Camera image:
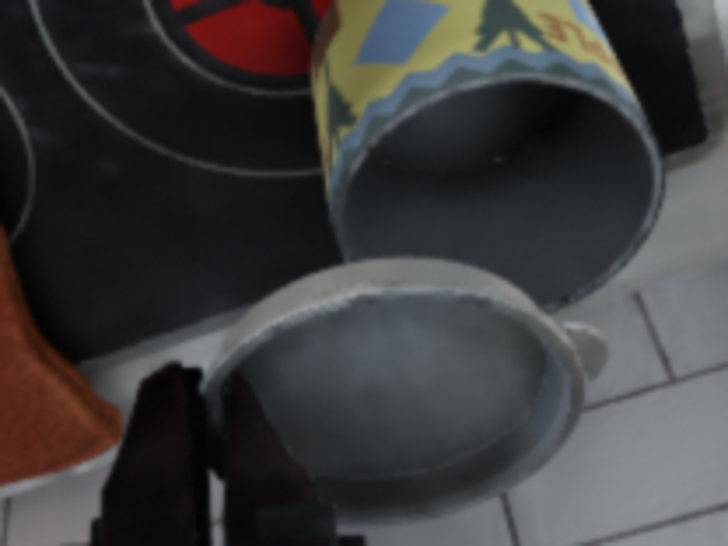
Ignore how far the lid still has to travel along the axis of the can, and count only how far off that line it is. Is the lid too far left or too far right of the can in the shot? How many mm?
Left, 26.6 mm

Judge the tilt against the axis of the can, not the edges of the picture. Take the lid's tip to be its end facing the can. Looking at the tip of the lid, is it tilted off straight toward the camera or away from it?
Toward

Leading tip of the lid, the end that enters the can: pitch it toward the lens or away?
Away

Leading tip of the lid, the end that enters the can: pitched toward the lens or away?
Toward the lens
